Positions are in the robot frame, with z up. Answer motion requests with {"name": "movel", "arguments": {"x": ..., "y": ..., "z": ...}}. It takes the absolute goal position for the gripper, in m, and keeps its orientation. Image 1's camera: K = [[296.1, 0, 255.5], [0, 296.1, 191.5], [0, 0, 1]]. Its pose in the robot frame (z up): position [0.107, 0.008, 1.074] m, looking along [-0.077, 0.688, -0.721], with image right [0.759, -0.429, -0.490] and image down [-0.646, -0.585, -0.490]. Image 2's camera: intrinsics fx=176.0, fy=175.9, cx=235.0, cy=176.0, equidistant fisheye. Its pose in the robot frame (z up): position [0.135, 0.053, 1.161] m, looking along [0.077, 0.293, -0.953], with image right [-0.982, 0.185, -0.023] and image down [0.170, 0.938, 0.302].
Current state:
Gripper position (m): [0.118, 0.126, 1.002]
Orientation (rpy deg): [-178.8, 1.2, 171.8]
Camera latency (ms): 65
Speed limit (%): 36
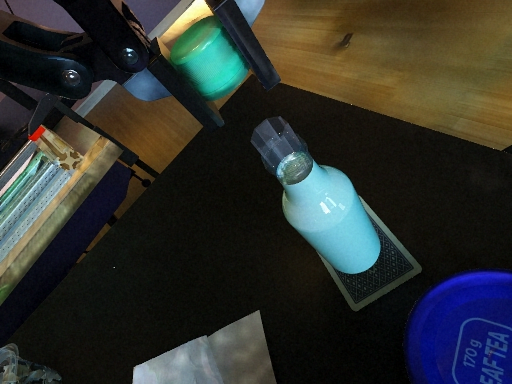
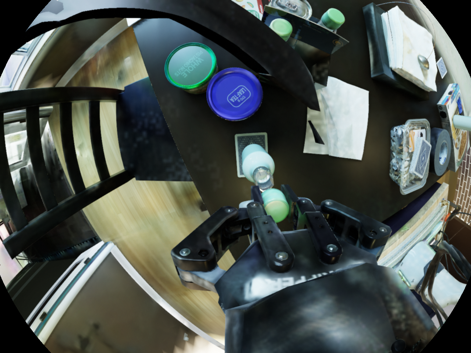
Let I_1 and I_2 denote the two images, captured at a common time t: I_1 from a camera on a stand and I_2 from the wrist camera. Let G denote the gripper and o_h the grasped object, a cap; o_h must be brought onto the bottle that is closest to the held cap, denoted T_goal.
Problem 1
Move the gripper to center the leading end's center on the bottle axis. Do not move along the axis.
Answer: {"name": "movel", "arguments": {"x": 0.119, "y": 0.120, "z": 1.002}}
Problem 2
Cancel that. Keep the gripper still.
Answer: {"name": "movel", "arguments": {"x": 0.118, "y": 0.126, "z": 1.002}}
